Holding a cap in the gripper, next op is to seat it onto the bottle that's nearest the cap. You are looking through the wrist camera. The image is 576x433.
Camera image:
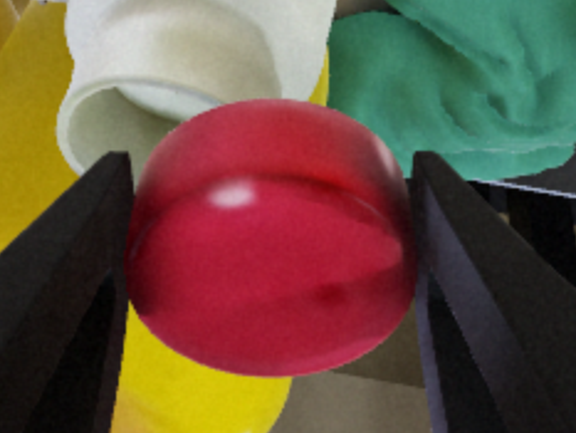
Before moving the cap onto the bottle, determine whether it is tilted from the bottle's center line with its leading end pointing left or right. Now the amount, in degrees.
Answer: left, 5°

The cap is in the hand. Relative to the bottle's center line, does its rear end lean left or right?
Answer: right

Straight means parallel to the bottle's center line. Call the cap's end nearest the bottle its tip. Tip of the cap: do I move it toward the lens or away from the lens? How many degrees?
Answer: Toward the lens, 13°

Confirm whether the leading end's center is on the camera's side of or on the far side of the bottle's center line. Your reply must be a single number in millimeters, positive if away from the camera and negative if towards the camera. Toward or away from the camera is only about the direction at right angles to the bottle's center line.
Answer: -3.8

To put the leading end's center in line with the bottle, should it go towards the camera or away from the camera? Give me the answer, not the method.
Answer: away

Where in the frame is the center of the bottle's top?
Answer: (159, 152)

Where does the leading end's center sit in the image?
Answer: (272, 206)

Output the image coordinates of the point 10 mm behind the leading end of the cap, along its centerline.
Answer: (271, 262)

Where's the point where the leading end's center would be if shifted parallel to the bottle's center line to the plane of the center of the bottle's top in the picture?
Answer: (279, 165)

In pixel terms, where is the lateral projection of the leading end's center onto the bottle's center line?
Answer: (147, 192)
